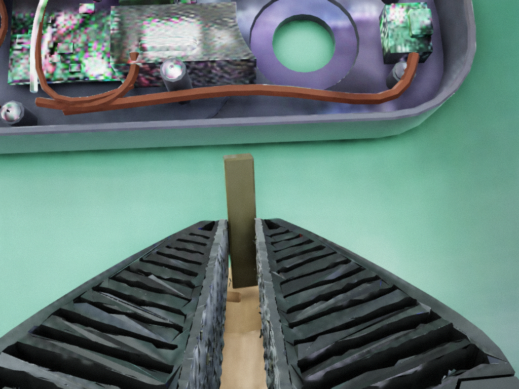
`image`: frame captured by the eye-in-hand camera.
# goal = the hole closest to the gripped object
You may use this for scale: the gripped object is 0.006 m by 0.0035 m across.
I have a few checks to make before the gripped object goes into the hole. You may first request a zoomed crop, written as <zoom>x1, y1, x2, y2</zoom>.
<zoom>130, 170, 300, 340</zoom>
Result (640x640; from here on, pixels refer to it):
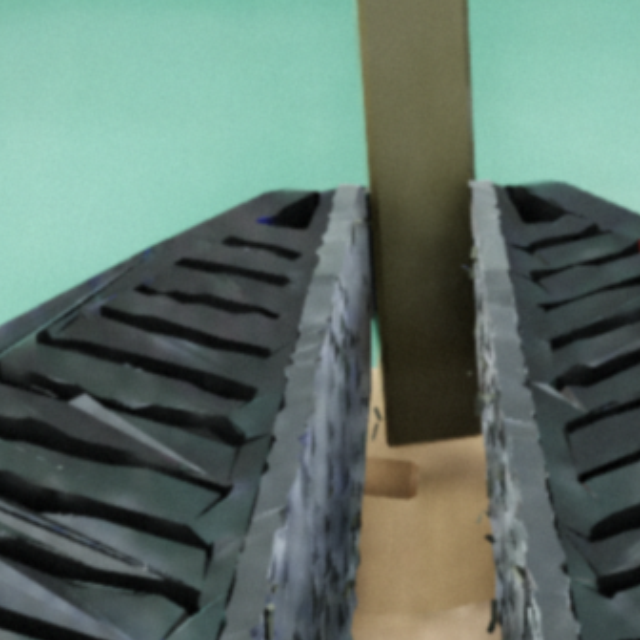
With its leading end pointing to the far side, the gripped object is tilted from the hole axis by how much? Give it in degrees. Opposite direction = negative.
2
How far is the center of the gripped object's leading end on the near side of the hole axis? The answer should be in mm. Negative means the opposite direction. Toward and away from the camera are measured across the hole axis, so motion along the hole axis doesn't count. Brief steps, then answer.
Leading end at [433, 430], hole at [361, 475]
Gap along the axis ≈ 3.1 mm
Pushed straight in, it lands at [428, 474]
Its miss has a component of 6.9 px to the far side
Scale that way ≈ 8.94 px/mm
Offset = 6.9 / 8.94 = 0.8 mm
Answer: -0.8
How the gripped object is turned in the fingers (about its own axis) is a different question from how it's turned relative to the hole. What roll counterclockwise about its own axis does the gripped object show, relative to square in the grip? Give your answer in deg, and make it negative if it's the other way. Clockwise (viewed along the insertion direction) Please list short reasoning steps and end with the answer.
Across its leading end, its midline runs from [383, 437] to [482, 423]
Square in the fingers, that would run from [383, 432] to [483, 428]
So it's rolled about 10° counterclockwise
Answer: 10
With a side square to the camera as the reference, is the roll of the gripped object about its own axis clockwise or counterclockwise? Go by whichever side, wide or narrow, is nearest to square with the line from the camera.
counterclockwise
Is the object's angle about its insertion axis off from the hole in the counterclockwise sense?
Yes.
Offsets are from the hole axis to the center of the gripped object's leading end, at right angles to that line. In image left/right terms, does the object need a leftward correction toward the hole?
Yes
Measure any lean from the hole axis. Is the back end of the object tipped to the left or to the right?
left
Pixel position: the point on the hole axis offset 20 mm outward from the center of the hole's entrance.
[392, 165]
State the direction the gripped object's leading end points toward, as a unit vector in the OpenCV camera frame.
[0.04, 0.94, 0.35]
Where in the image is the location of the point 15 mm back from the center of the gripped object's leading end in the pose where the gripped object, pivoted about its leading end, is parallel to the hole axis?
[460, 199]
